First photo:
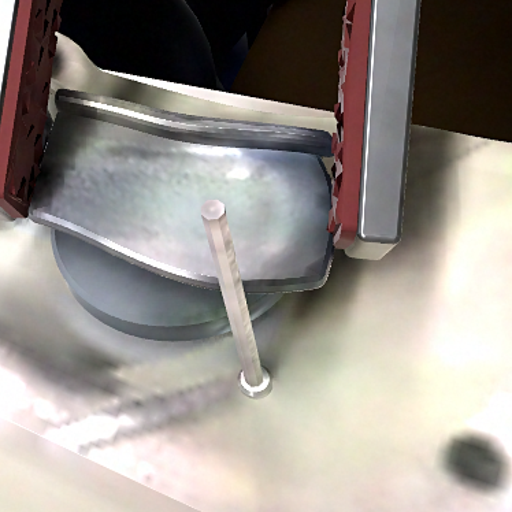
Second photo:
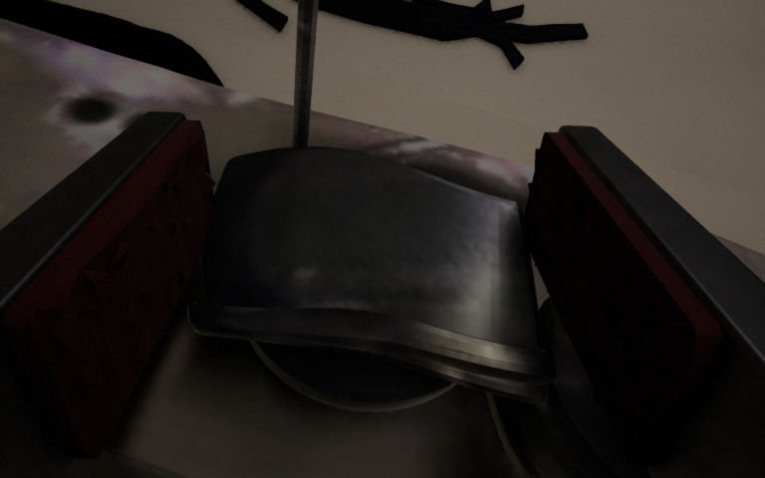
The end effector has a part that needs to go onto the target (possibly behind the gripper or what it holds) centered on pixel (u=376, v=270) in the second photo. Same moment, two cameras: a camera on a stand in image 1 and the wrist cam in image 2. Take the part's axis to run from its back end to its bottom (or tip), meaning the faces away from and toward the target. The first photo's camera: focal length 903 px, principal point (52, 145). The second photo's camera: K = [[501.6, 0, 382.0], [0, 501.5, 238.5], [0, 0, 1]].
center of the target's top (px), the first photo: (173, 214)
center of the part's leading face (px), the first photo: (173, 197)
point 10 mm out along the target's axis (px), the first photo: (163, 178)
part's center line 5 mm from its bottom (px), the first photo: (173, 175)
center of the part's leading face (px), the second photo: (375, 255)
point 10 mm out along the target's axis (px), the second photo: (386, 235)
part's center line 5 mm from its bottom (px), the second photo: (376, 241)
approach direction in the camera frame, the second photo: [-0.16, 0.54, 0.83]
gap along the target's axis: 5 mm
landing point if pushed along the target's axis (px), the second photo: (371, 271)
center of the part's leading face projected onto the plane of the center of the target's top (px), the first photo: (177, 213)
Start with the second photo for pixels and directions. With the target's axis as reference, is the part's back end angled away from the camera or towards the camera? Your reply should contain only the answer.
towards
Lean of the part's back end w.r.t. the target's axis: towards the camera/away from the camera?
towards
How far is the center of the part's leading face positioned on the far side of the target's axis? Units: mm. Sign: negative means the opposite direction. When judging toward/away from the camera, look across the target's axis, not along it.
0
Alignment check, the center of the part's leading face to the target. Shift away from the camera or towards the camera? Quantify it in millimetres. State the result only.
0 mm
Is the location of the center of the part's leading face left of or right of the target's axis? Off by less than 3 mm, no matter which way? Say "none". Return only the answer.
none
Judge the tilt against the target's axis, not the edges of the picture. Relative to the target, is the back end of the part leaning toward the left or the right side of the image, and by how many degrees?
Toward the left side, 5 degrees
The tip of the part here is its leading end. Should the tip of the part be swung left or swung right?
It should be swung left.
